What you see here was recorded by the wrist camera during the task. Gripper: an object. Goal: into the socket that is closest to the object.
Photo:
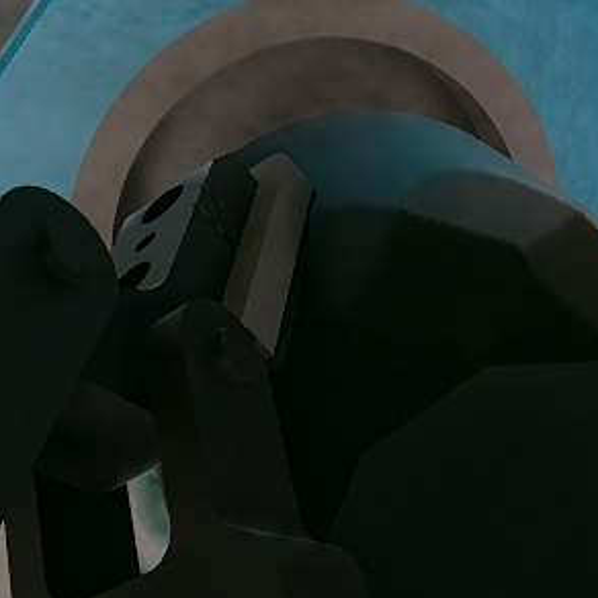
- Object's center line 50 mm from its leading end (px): [468, 484]
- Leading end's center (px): [358, 340]
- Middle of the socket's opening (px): [327, 256]

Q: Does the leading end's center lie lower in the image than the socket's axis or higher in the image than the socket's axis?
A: Lower
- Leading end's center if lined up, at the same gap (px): [357, 296]

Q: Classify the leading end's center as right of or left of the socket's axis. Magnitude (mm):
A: Right, 0.1 mm
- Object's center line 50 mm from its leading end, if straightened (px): [458, 489]

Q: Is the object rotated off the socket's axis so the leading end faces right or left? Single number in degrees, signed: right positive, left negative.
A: -1
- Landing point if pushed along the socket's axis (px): [328, 296]
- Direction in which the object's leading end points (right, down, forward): [-0.28, -0.39, 0.88]
